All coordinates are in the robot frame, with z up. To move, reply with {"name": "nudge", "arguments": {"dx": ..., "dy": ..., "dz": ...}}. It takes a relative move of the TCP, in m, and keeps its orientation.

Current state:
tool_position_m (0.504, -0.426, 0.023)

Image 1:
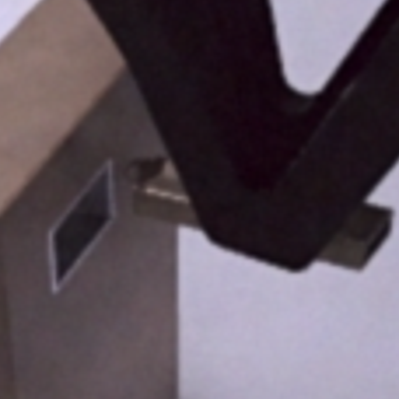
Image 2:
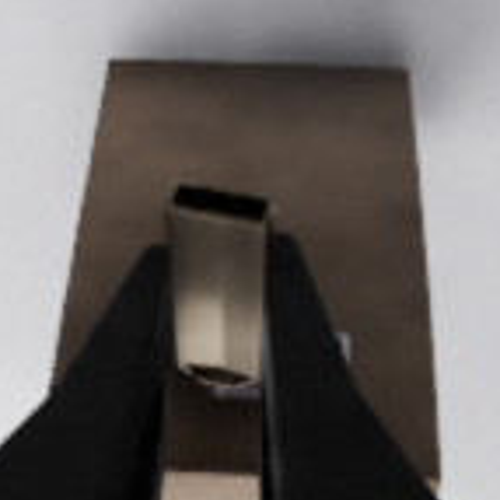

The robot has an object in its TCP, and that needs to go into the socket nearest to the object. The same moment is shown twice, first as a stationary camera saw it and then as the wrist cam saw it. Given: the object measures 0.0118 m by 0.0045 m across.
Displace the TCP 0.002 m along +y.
{"name": "nudge", "arguments": {"dx": 0.000, "dy": 0.002, "dz": 0.000}}
